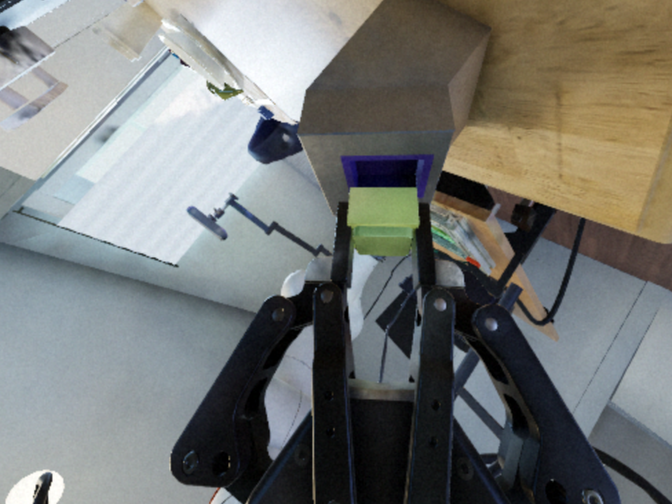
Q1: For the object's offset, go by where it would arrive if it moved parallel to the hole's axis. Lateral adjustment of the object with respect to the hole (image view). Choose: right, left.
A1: Right
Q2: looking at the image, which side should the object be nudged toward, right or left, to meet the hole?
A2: right
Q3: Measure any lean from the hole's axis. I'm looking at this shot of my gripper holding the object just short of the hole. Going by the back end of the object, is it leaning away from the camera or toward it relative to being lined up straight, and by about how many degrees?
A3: Toward the camera, 4°
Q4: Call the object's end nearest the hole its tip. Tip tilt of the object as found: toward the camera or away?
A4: As found, the tip is tilted 4° away from the camera.
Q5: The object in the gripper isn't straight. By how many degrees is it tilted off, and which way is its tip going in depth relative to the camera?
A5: 4°, tip away from the camera
